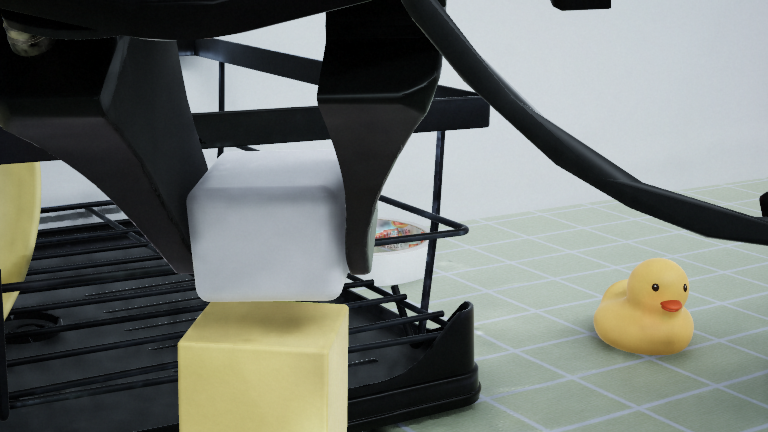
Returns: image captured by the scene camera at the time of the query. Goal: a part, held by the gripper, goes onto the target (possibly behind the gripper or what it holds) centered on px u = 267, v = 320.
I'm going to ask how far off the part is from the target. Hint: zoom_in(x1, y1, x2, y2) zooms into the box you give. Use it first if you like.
zoom_in(80, 32, 480, 432)
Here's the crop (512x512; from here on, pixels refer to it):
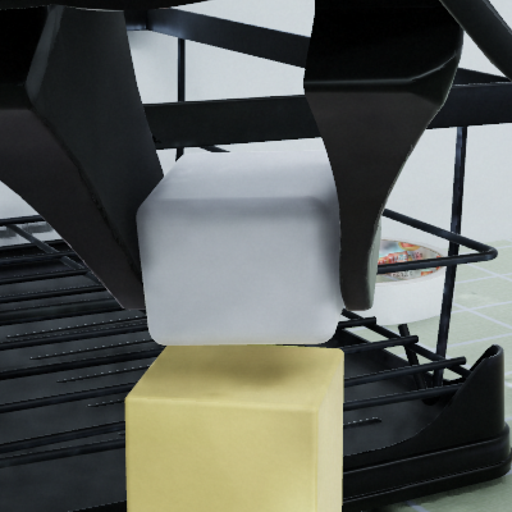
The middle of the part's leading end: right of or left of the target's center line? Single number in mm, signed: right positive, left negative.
+3.3
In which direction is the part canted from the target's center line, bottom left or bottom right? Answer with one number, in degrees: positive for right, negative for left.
+5
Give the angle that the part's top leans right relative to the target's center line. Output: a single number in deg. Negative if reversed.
-5
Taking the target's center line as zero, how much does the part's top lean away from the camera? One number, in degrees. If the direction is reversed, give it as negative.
-5
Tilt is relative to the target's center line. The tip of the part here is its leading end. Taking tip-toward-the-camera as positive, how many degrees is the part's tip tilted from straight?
-5 degrees
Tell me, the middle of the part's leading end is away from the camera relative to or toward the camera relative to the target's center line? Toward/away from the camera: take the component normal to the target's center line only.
Away
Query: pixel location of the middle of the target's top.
x=239, y=369
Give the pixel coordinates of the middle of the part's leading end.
x=257, y=313
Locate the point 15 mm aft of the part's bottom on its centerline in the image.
x=251, y=236
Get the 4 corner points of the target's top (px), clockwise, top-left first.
x=170, y=336, x=344, y=346, x=318, y=407, x=122, y=396
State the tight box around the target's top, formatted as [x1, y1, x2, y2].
[122, 336, 344, 407]
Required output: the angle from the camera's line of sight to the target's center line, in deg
71 degrees
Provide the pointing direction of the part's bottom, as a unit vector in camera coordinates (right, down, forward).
[0.05, 0.94, 0.32]
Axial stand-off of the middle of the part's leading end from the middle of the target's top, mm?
9.2 mm
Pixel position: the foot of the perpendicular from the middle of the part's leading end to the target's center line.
x=239, y=321
